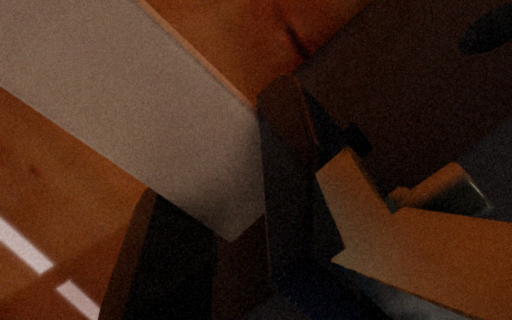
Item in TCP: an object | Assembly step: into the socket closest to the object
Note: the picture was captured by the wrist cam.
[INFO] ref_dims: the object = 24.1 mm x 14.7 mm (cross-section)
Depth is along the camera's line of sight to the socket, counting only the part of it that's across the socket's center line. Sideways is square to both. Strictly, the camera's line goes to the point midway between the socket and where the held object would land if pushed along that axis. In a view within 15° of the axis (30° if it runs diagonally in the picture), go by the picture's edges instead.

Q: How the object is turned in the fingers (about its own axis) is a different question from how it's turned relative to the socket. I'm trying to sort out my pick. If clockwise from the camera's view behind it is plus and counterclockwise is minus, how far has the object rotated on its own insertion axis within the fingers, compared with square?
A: -6°

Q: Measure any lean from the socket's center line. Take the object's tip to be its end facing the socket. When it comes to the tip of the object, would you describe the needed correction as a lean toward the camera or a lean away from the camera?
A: Toward

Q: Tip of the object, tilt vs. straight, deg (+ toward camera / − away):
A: -9°

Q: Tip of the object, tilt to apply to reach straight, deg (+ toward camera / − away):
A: 9°

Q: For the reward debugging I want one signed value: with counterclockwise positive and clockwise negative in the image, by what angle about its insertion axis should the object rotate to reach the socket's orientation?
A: -6°

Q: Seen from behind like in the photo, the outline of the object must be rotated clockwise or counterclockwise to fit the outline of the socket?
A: clockwise

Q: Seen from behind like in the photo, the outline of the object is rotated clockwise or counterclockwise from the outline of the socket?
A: counterclockwise

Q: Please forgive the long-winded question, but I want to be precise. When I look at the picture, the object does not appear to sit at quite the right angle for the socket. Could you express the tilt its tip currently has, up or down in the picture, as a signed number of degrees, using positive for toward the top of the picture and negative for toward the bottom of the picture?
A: +2°

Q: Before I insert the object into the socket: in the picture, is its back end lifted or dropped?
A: Dropped

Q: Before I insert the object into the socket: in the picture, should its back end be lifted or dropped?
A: Lifted

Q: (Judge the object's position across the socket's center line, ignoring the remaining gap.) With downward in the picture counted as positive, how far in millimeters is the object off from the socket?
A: +12.9 mm

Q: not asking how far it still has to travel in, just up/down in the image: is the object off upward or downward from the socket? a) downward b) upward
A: a

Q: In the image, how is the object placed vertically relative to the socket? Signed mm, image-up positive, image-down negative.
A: -12.9 mm
